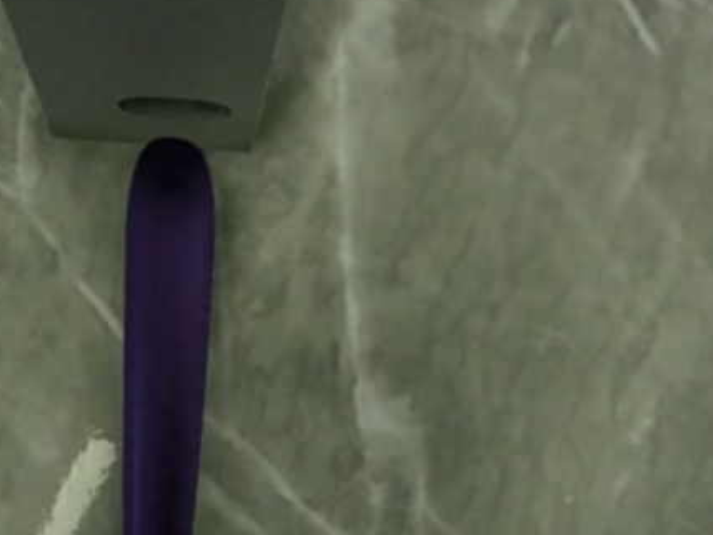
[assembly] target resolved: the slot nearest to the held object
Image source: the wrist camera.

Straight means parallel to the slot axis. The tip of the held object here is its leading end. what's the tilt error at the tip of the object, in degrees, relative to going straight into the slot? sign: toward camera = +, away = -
-7.9°

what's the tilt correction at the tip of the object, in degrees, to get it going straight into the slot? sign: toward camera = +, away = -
+7.9°

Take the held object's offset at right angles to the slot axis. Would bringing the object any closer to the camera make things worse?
Yes

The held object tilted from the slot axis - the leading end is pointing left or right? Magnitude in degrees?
0.5 deg left

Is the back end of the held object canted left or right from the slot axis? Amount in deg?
0.5 deg right
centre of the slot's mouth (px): (174, 108)
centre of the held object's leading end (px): (172, 139)
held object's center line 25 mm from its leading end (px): (167, 268)
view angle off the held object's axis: 61.3 deg
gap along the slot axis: 7.5 mm
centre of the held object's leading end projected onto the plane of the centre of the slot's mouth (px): (175, 98)
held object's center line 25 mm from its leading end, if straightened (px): (165, 273)
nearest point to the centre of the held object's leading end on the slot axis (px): (172, 148)
